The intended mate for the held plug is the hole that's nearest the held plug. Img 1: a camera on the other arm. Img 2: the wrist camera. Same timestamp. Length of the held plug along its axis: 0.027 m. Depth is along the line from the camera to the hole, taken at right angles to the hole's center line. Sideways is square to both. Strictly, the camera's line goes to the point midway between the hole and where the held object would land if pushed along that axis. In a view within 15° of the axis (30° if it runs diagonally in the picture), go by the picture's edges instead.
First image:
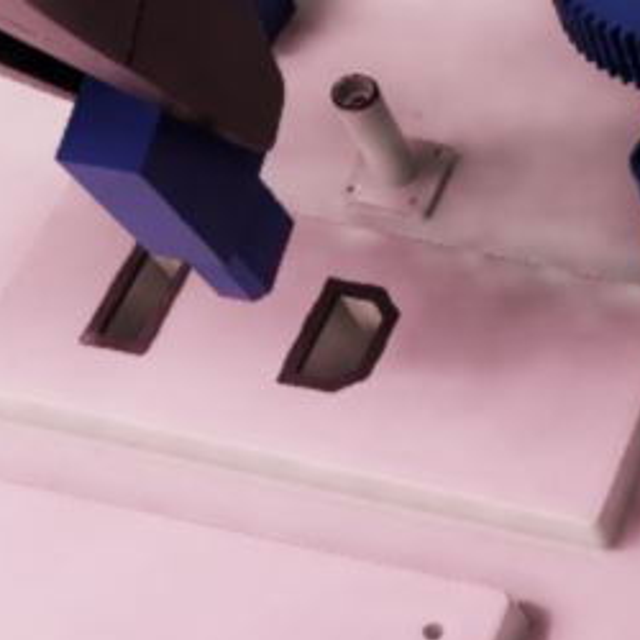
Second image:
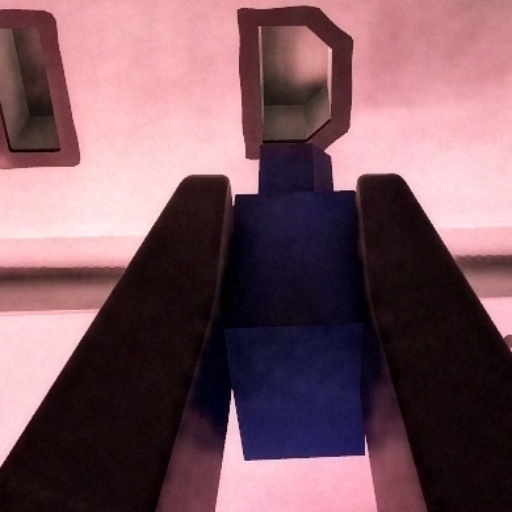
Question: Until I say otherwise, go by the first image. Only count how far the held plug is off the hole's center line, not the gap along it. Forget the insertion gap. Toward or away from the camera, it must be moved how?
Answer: Away from the camera
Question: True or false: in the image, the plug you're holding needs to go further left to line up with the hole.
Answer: False
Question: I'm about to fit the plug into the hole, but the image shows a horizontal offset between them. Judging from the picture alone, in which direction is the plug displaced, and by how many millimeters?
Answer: Left, 3.4 mm.
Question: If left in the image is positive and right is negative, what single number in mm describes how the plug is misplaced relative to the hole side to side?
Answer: +3.4 mm
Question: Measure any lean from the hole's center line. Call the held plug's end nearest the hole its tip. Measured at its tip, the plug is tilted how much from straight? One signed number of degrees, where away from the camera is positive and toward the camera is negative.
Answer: +4.3°
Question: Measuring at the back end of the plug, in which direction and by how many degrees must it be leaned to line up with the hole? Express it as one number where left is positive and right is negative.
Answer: -6.2°
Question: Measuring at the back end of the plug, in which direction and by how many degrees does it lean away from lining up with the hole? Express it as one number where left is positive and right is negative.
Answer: +6.2°
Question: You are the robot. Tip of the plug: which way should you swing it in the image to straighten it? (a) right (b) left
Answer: b
